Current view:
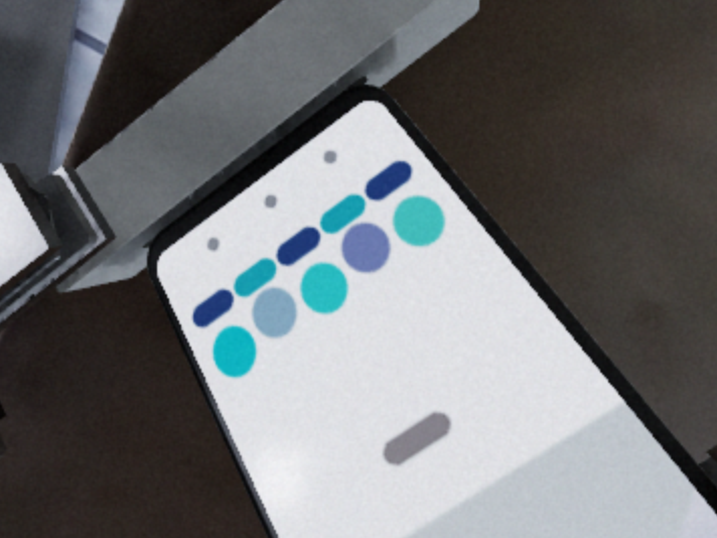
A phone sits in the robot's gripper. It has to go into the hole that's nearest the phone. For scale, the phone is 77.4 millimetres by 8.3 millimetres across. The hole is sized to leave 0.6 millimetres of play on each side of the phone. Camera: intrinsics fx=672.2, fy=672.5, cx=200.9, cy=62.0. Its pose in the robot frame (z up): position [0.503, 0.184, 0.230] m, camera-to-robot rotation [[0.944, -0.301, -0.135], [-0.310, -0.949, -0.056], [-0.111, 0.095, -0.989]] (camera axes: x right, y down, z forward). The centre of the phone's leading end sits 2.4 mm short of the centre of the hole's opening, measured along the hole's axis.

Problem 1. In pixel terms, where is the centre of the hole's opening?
(253, 165)
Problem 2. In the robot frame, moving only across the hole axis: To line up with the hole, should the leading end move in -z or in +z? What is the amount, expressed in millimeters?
9.8 mm -z
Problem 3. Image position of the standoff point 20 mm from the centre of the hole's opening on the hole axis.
(295, 226)
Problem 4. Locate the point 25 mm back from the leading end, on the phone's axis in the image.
(304, 246)
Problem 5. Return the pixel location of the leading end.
(253, 165)
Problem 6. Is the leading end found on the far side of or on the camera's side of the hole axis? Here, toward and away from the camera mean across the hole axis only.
camera's side
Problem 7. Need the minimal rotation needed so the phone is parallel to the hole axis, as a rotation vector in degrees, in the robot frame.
[12, 5, 1]
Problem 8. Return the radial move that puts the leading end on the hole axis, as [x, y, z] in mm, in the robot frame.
[-0.5, -4.4, -9.8]
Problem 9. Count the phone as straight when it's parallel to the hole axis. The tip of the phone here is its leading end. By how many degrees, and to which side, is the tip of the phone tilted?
3° to the right
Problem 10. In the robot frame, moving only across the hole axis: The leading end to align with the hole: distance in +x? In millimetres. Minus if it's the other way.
-0.5
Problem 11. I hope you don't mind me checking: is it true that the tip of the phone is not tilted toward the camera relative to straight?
Yes
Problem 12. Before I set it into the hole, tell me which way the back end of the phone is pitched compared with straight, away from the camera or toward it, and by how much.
Toward the camera by 13°
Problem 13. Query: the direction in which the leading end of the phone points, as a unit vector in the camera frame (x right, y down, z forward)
[-0.44, -0.69, 0.57]
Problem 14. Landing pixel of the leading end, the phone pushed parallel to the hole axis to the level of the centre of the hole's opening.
(248, 158)
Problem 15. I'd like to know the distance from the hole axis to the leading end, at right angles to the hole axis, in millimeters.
10.7
